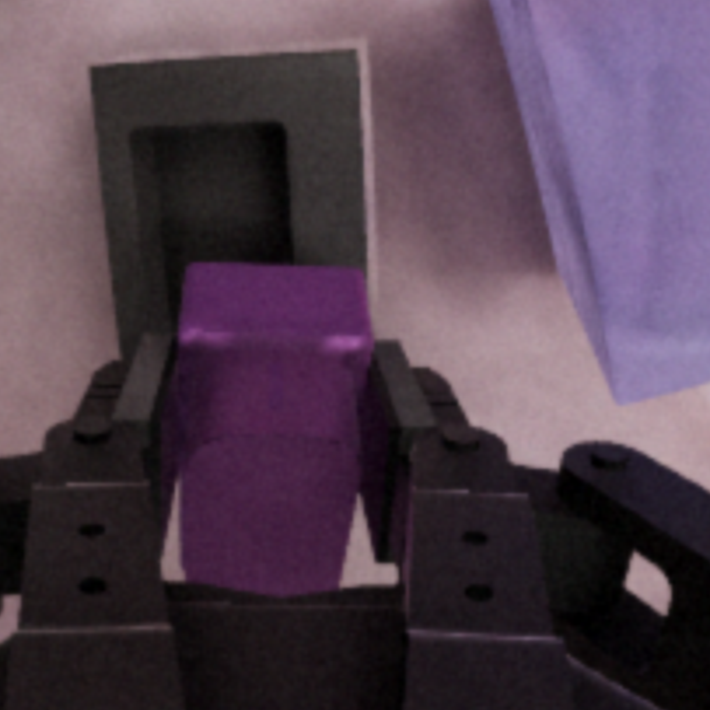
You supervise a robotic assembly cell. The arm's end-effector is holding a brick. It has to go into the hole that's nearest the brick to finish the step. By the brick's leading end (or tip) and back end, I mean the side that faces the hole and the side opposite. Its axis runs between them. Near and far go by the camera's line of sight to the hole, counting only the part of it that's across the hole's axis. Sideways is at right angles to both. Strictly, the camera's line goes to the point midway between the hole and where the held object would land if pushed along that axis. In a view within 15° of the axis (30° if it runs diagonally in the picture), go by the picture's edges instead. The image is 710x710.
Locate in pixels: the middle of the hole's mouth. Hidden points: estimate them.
x=217, y=282
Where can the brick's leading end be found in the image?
x=265, y=401
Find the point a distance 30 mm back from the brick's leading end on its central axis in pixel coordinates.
x=265, y=527
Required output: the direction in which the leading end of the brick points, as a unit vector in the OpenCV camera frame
[0.05, -0.52, 0.85]
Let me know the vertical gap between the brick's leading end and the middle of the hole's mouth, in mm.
17.5 mm
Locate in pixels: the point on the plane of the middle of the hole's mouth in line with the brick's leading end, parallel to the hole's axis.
x=279, y=363
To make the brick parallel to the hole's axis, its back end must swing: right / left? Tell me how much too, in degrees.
Left, 15.4°
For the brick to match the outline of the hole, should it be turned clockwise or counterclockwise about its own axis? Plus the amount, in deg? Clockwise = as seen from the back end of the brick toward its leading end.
Counterclockwise, 7.7°
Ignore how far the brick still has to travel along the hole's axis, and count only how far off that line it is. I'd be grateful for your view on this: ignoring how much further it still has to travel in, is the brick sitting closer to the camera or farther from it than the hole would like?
farther
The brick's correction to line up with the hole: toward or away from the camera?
Toward
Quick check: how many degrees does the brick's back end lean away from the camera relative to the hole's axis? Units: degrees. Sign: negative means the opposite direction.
12.2
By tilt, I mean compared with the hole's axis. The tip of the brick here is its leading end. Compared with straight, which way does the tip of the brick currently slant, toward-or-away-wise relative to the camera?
Toward the camera
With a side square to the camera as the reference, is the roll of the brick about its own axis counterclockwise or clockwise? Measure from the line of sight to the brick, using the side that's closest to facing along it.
Clockwise
